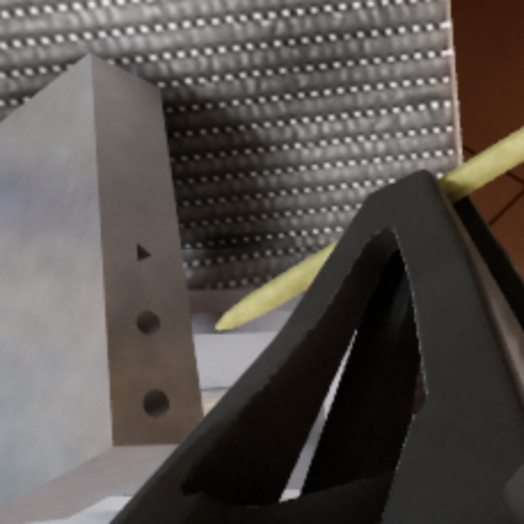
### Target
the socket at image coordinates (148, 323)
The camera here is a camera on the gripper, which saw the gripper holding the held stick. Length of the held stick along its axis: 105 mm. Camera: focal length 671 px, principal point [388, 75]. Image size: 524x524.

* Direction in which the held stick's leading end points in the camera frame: [-0.80, 0.54, 0.25]
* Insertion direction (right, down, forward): [-0.81, 0.53, 0.26]
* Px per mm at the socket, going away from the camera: 3.3

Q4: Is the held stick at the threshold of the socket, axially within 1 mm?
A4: No
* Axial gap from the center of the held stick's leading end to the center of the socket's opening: 17.7 mm
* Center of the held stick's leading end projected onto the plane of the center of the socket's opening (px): [157, 362]
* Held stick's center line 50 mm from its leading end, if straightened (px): [410, 214]

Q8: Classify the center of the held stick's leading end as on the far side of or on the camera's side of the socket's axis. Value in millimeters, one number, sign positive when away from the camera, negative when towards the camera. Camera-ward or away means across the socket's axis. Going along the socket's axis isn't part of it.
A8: -2.8

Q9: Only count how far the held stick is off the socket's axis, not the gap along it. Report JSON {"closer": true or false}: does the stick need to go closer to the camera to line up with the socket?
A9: {"closer": false}

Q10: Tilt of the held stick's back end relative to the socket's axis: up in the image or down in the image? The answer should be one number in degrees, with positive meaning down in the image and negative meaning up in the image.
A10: -1

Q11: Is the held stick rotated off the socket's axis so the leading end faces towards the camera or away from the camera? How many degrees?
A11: 0 degrees

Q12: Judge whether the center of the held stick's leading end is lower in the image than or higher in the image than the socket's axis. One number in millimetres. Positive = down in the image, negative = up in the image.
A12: 8.4

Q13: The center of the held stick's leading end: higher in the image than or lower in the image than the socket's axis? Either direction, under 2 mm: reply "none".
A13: Lower
